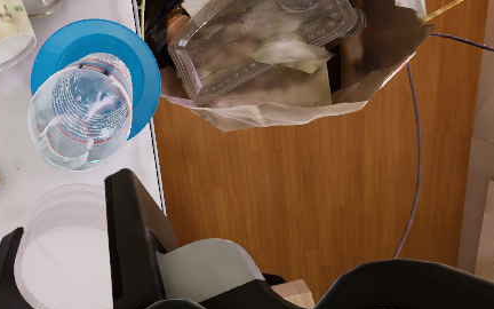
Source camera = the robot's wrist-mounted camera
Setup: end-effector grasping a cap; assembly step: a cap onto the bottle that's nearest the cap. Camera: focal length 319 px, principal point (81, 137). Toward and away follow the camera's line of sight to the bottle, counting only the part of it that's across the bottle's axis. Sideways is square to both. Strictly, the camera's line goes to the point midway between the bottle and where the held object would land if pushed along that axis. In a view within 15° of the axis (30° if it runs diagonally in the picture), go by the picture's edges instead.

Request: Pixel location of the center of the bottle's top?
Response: (63, 147)
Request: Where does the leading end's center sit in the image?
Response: (81, 233)
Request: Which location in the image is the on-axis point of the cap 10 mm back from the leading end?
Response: (78, 262)
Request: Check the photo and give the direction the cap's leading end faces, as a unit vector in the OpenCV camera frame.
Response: [0.06, -0.35, 0.93]
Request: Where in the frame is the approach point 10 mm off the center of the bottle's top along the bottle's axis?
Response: (58, 155)
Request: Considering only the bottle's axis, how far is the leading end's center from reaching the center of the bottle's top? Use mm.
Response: 71.0 mm
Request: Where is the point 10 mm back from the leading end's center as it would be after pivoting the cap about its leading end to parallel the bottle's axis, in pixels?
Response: (74, 261)
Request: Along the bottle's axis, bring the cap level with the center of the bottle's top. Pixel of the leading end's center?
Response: (105, 138)
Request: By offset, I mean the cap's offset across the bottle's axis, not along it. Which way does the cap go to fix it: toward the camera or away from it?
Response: Away from the camera, 12.3 mm.
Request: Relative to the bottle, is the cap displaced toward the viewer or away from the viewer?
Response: Toward the viewer
